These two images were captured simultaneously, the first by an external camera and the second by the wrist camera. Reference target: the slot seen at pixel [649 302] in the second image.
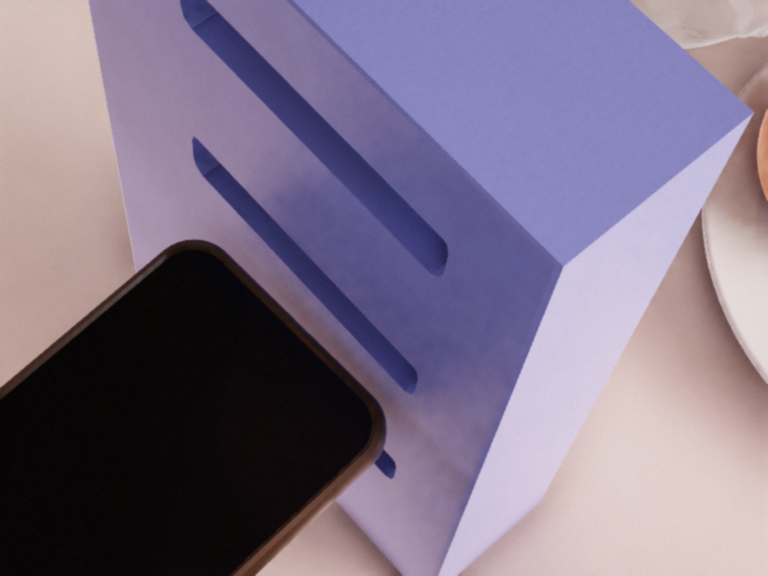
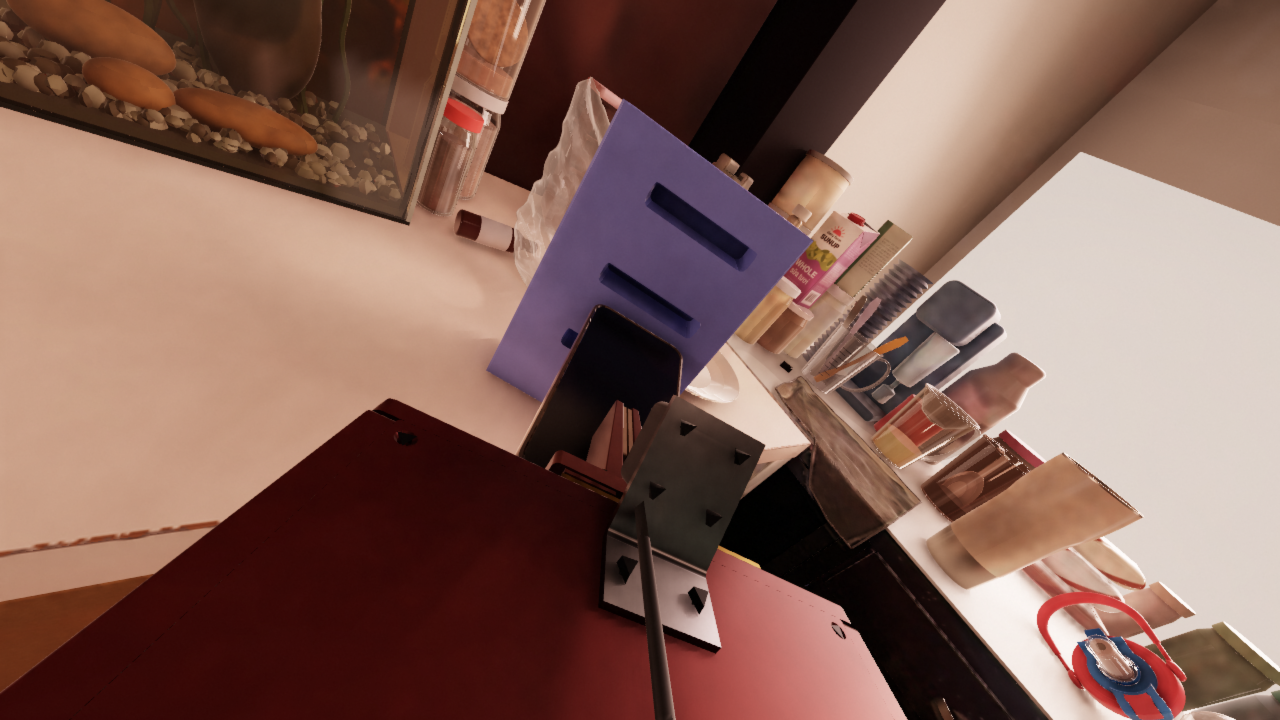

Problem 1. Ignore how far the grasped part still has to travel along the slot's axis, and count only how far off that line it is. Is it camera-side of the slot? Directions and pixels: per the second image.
No.
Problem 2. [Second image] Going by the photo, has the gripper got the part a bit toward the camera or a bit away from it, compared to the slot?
A bit away from the camera, 21.8 mm.
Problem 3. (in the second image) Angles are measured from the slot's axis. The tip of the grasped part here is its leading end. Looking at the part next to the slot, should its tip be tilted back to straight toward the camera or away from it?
Its tip should be tilted back away from the camera.
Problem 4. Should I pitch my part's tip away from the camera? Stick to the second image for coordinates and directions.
Yes.
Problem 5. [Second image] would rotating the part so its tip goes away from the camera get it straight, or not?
yes
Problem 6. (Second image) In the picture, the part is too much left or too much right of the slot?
Too much left
